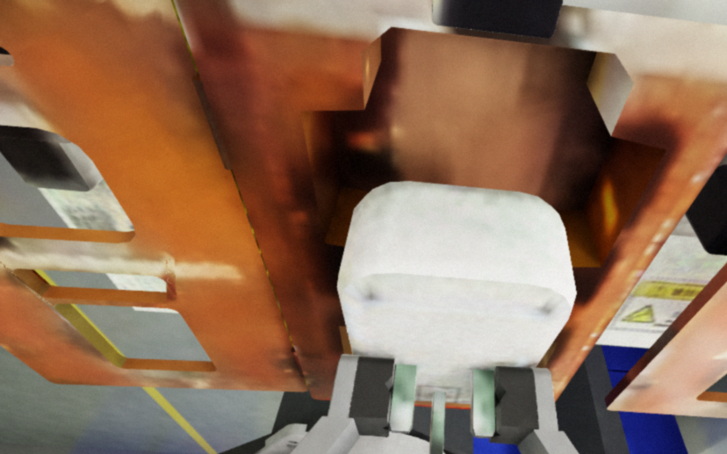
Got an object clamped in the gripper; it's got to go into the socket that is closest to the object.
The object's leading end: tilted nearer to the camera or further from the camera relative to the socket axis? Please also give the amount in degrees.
nearer, 6°

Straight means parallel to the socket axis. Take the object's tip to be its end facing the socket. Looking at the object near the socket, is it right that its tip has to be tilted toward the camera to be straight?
No

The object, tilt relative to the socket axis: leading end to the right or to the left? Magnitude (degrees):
right, 1°

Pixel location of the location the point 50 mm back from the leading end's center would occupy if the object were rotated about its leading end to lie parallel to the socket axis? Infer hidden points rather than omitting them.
[445, 425]

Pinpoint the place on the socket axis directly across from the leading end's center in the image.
[476, 217]

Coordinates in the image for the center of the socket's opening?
[475, 203]

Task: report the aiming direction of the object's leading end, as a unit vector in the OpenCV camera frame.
[0.03, -0.82, 0.57]

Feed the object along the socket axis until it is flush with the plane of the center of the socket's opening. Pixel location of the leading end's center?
[450, 259]

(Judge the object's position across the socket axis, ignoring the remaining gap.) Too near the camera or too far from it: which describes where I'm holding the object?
Too far from it.

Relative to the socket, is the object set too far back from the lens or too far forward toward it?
Too far back from the lens, 23 mm.

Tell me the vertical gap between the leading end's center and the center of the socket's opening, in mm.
6 mm

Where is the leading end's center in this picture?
[449, 272]
